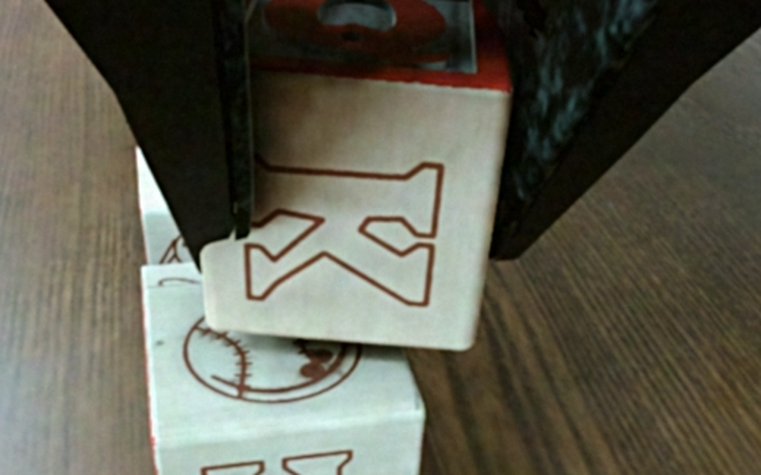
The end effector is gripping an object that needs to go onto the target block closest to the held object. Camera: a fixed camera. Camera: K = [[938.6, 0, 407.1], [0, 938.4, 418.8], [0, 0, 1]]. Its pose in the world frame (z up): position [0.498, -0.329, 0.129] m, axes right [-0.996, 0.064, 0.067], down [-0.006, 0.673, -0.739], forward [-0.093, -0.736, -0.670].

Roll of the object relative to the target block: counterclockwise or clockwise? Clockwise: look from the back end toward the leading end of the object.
Clockwise
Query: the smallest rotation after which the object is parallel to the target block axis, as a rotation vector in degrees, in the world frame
[-1, 1, 0]
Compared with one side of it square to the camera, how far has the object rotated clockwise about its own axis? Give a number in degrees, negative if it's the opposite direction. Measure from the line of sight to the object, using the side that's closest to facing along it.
3
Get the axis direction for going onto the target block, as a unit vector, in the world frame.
[0.00, 0.00, -1.00]
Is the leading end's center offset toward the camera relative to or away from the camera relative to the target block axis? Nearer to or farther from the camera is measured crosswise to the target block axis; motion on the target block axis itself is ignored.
Away
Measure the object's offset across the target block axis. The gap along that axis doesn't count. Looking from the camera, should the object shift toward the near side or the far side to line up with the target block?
Near side
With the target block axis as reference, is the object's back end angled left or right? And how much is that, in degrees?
Right, 1 degree
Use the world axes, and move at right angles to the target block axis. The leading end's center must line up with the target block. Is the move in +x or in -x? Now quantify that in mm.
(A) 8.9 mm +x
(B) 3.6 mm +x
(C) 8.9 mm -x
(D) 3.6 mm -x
A
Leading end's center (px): (350, 270)
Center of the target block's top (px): (275, 341)
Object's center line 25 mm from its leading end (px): (358, 65)
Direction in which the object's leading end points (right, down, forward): [-0.08, 0.75, 0.66]
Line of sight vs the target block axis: 52 degrees
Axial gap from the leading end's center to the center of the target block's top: 5.8 mm
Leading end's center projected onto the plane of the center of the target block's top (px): (348, 309)
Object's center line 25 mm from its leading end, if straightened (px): (356, 66)
